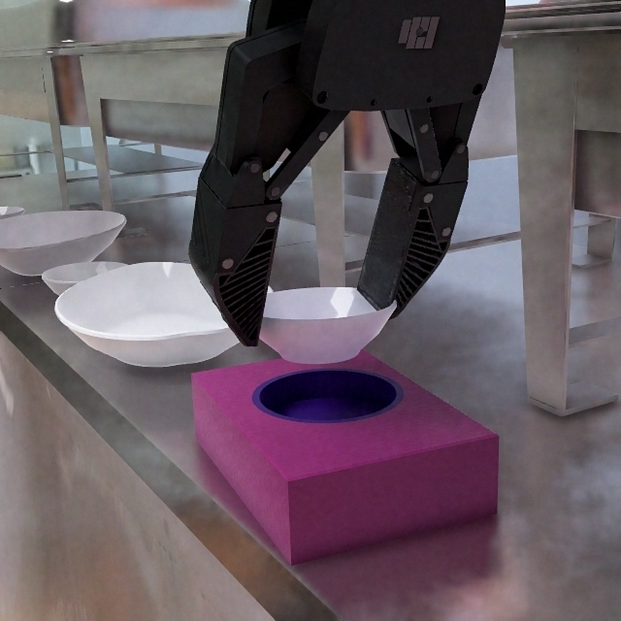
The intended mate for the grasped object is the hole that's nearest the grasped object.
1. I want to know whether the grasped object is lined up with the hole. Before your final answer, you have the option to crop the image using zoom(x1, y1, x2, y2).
zoom(230, 260, 470, 500)
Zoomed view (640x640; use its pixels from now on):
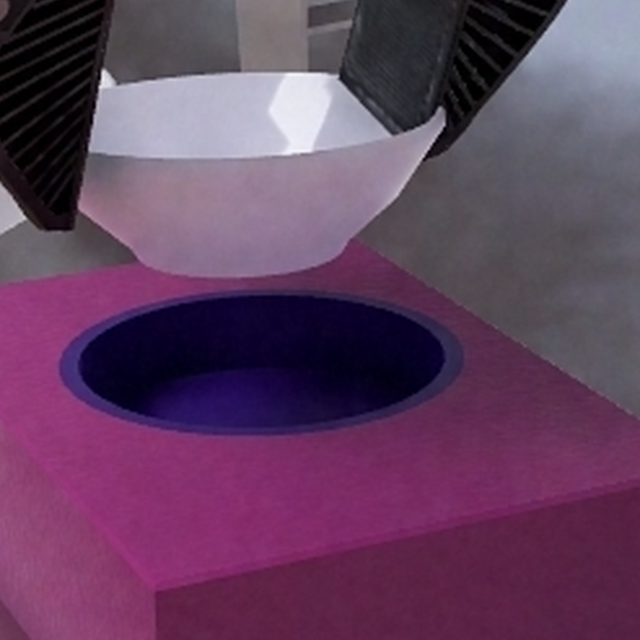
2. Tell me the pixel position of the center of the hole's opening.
(261, 356)
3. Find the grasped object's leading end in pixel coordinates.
(240, 249)
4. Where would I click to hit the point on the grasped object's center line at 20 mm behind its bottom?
(235, 135)
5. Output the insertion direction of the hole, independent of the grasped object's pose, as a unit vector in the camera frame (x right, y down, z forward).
[0.03, 0.96, 0.27]
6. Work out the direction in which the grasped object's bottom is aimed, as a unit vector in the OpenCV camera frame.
[0.04, 0.98, 0.21]
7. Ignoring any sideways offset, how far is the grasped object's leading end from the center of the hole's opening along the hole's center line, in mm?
19 mm
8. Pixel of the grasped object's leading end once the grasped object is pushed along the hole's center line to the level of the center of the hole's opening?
(243, 354)
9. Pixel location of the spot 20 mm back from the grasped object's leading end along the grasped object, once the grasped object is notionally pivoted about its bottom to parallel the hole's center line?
(236, 136)
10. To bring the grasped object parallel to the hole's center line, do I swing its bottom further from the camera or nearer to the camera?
further
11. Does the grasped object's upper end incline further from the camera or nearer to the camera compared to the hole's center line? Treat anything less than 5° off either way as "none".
none
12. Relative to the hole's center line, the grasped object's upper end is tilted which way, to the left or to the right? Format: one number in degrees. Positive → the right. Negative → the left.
-1
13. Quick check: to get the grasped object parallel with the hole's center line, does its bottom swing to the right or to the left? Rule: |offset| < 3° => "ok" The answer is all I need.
ok
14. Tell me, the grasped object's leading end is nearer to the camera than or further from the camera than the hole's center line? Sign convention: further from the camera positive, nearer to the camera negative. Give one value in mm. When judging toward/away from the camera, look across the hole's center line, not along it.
+1
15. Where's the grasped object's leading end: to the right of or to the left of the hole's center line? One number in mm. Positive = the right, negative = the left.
-3
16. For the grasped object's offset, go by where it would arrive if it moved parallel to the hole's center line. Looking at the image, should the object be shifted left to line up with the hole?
No
